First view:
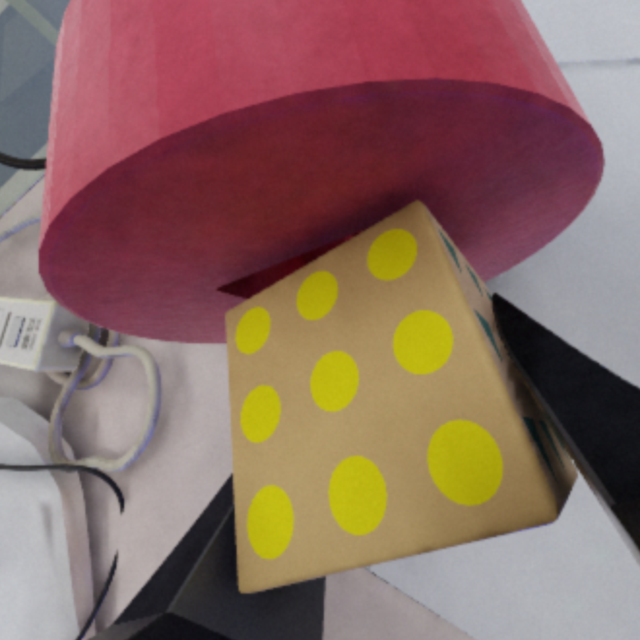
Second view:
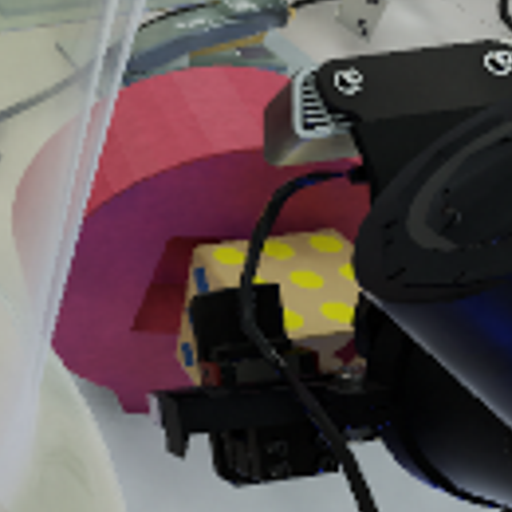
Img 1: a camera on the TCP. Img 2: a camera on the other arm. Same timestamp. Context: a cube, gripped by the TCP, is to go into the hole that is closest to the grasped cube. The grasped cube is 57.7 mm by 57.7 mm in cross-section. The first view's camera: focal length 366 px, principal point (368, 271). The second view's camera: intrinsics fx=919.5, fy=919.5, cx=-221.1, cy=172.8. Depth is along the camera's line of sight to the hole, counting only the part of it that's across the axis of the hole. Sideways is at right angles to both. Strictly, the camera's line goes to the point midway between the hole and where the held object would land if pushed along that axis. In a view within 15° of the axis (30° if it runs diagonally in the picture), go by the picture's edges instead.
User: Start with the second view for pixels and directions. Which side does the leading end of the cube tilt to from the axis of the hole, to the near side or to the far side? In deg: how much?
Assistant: far side, 5°
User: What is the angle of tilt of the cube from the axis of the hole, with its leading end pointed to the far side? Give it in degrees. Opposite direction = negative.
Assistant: 5
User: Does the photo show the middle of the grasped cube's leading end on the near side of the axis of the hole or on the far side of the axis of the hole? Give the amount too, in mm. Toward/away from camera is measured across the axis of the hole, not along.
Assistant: near side, 1.6 mm
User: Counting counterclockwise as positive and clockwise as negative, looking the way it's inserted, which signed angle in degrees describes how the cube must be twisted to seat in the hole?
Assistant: -7°
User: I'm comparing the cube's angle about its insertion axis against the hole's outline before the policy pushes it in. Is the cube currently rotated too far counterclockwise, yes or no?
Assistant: Yes.
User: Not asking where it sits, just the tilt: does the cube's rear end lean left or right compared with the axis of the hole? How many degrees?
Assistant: right, 10°
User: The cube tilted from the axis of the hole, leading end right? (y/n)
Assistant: no
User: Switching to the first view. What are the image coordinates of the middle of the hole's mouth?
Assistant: (349, 279)
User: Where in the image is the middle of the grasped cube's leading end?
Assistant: (370, 296)
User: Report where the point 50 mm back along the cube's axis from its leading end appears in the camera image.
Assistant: (426, 487)
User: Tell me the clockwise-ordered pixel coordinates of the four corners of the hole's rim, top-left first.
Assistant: (212, 289), (411, 210), (450, 272), (315, 317)
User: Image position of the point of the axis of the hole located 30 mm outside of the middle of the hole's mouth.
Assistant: (371, 371)
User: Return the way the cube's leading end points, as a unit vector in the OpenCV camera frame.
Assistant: [-0.24, -0.82, 0.52]
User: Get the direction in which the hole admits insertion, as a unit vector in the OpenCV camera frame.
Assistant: [-0.23, -0.91, 0.34]
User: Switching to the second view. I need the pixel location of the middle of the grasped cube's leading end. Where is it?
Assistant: (251, 294)
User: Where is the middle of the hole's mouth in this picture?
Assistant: (217, 288)
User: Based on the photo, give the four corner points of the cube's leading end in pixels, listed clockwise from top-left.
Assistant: (192, 245), (334, 227), (306, 339), (174, 356)
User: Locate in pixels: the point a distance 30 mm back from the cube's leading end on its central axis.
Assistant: (293, 341)
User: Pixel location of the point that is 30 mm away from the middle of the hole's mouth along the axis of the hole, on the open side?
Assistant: (243, 344)
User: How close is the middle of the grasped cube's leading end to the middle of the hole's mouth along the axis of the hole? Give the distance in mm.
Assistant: 10.0 mm
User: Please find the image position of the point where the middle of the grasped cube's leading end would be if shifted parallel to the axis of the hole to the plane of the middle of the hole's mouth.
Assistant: (242, 276)
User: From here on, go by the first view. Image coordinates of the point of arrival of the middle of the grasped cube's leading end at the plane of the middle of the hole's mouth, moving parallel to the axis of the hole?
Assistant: (363, 265)
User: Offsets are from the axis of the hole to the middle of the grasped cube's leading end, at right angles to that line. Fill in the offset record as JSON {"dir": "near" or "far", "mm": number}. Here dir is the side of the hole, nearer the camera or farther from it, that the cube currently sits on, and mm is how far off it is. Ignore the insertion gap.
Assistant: {"dir": "near", "mm": 9.9}
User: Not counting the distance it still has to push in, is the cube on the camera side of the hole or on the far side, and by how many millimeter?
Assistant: On the camera side, 9.9 mm.
